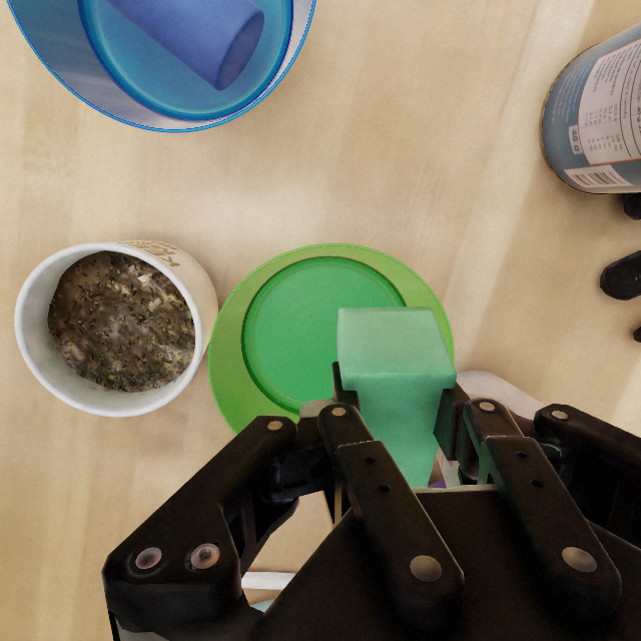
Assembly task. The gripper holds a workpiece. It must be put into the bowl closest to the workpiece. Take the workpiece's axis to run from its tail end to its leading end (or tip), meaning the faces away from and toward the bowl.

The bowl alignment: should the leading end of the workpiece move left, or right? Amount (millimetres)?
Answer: Left, 19 mm

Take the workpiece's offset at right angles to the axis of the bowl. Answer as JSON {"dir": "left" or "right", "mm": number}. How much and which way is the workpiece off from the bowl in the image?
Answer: {"dir": "right", "mm": 19}

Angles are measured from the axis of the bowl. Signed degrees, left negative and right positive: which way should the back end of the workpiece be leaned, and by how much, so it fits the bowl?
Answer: +7°

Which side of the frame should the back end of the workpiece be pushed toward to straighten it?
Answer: Right

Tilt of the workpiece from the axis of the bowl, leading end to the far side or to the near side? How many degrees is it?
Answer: Near side, 20°

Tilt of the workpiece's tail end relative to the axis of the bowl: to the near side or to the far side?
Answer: Far side

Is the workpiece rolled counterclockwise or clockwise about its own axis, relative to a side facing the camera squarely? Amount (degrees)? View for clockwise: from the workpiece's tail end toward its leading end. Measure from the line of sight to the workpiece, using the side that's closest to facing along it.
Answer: Clockwise, 12°

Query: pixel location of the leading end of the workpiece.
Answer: x=377, y=374

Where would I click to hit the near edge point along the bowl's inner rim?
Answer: x=294, y=251

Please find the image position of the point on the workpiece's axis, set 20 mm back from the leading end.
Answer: x=383, y=408

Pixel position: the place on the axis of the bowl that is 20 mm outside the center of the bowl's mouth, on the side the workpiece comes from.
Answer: x=335, y=385

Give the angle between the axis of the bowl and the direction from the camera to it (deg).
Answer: 23°

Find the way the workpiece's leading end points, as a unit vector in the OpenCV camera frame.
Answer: [-0.02, -0.60, 0.80]

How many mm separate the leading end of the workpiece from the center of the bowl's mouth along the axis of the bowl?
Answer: 16 mm

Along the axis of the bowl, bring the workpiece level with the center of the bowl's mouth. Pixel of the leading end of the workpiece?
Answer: x=371, y=361

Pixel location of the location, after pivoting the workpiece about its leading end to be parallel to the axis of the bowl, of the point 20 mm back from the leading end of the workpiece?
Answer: x=385, y=393
